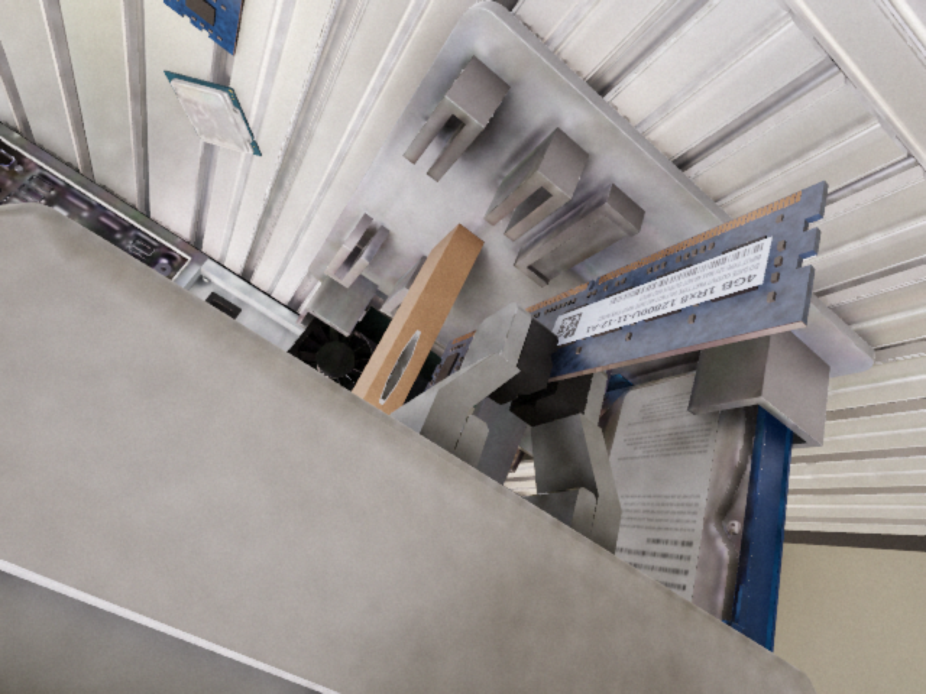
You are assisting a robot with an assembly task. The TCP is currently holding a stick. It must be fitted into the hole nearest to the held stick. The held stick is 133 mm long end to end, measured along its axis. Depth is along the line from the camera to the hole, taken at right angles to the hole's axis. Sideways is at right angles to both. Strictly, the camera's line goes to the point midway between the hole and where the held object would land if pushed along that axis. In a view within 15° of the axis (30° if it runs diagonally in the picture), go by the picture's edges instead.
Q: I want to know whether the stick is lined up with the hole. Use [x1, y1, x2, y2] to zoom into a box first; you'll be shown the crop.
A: [320, 170, 630, 480]
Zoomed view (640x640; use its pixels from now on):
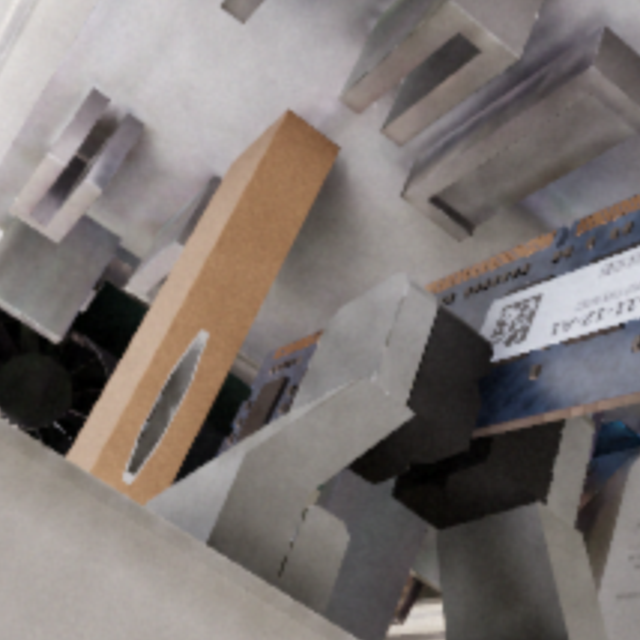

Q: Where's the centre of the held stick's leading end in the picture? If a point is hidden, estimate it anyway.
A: [236, 422]

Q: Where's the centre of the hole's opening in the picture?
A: [167, 404]

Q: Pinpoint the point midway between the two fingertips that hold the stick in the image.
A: [465, 352]

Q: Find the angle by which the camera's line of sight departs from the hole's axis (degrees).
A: 26

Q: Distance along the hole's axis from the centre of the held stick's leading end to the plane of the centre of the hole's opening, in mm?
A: 15 mm

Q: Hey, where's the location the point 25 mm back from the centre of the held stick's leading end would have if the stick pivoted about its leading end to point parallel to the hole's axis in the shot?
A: [303, 389]

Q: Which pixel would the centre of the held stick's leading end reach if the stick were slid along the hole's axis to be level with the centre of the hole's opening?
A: [202, 438]

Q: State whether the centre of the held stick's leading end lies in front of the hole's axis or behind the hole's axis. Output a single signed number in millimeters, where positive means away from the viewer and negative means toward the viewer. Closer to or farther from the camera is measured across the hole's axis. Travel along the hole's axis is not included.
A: 3

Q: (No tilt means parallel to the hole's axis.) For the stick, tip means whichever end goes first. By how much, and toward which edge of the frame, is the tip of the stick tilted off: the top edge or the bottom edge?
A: 4° toward the top edge

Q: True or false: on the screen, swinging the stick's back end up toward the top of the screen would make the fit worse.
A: False
